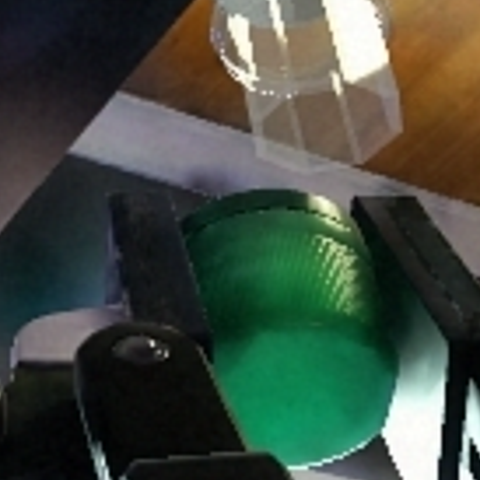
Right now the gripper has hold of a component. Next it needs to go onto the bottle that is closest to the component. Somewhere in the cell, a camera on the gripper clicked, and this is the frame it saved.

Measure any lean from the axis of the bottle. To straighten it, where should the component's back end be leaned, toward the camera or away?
It should be leaned away from the camera.
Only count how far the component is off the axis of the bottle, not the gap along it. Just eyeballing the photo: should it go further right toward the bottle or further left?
It should go further right.
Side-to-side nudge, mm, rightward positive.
11.7 mm
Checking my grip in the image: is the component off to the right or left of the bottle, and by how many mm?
Left, 11.7 mm
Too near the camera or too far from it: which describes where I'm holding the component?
Too near the camera.
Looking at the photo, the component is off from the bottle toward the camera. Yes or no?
Yes
